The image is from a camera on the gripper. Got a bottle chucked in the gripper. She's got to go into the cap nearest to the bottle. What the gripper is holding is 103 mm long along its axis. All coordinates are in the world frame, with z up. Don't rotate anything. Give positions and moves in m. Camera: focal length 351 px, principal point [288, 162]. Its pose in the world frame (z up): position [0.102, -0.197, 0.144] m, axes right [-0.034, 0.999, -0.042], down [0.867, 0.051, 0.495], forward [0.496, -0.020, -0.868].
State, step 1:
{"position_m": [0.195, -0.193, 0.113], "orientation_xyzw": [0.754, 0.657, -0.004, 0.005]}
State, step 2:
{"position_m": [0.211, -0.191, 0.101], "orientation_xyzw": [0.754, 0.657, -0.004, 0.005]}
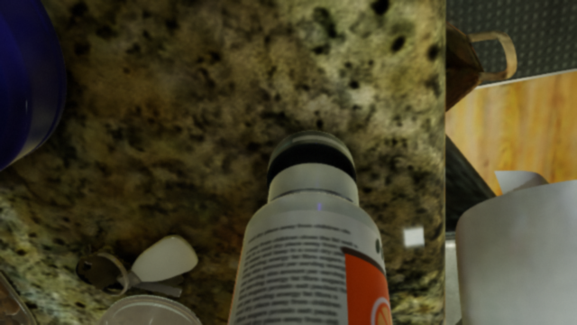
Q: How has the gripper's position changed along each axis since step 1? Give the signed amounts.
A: [0.016, 0.002, -0.012]
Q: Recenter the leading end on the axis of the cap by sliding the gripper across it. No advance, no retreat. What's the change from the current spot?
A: [0.000, -0.001, 0.000]
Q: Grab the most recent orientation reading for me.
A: [0.754, 0.657, -0.004, 0.005]
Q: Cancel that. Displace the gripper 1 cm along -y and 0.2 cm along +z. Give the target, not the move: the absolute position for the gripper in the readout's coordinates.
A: [0.211, -0.201, 0.103]
